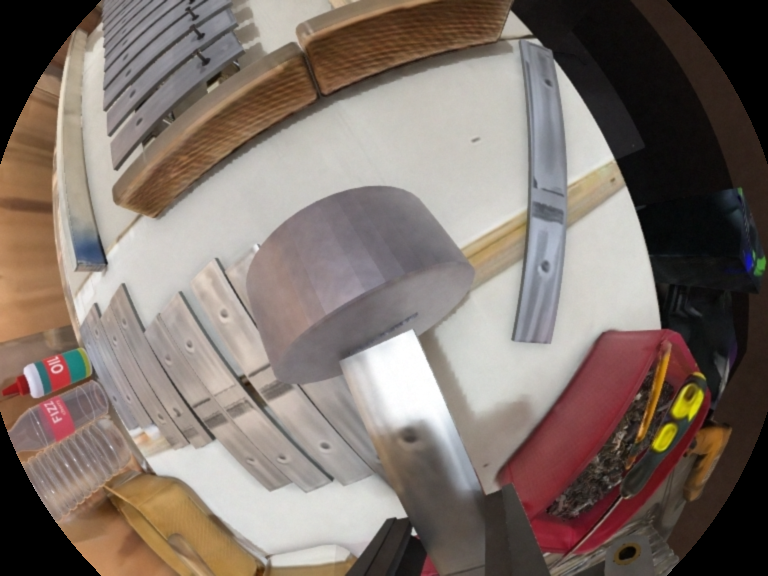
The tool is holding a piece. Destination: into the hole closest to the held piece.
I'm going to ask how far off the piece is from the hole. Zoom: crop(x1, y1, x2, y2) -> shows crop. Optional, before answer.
crop(250, 246, 580, 576)
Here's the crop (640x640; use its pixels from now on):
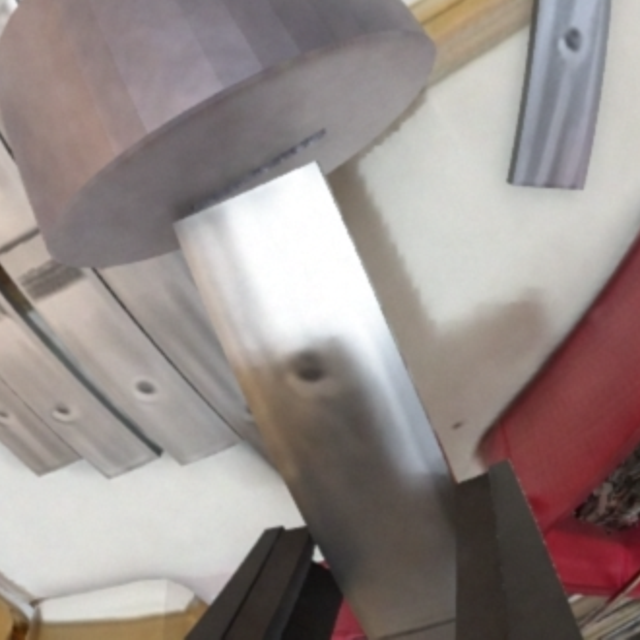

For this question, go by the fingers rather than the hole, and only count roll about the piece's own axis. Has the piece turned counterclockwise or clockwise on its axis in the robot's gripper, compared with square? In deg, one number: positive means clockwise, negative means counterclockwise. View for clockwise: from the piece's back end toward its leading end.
5

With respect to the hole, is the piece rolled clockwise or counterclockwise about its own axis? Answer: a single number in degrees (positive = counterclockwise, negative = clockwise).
1

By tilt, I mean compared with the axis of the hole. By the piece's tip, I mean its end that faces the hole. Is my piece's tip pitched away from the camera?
No.

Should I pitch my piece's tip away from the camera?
Yes.

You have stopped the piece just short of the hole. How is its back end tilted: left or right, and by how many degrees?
Left, 6°

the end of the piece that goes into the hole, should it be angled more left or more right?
left
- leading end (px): [244, 194]
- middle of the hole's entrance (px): [255, 173]
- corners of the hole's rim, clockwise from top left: [182, 212], [324, 127], [328, 133], [193, 214]
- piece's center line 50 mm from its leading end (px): [338, 412]
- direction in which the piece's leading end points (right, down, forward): [-0.38, -0.88, 0.29]
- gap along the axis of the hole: 3.1 mm
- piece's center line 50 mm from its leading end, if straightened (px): [365, 407]
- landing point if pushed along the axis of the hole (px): [237, 181]
